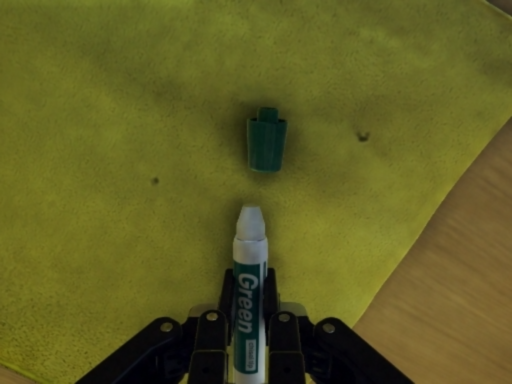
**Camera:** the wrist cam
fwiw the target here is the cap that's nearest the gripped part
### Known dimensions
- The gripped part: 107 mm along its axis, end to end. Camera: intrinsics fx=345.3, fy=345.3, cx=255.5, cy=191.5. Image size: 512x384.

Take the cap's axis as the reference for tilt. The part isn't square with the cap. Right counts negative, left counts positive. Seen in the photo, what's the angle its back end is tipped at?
-2°
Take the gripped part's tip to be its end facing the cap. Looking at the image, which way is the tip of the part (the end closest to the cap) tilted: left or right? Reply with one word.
left
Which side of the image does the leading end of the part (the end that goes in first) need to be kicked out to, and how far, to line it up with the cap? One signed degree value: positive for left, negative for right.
-2°
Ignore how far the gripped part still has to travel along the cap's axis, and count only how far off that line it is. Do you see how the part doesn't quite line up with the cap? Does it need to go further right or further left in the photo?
It needs to go further right.
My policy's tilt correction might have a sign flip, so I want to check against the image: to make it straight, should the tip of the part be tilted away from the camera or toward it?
The tip should be tilted toward the camera.
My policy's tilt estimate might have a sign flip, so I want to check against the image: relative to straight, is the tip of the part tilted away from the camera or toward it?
The tip is tilted away from the camera.
